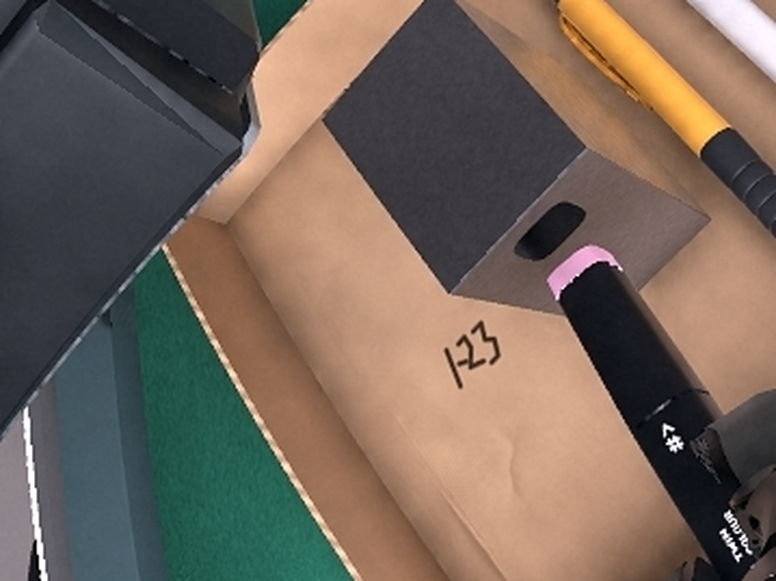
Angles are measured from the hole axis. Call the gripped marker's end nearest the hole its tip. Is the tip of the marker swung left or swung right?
It's swung right.
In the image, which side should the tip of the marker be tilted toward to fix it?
Left
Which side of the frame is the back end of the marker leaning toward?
Left
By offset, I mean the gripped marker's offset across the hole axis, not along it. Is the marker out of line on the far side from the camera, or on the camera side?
On the camera side, 3.5 mm.
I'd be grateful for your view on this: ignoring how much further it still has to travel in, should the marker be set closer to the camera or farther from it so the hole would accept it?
farther
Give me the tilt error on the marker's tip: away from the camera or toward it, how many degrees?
Away from the camera, 4°
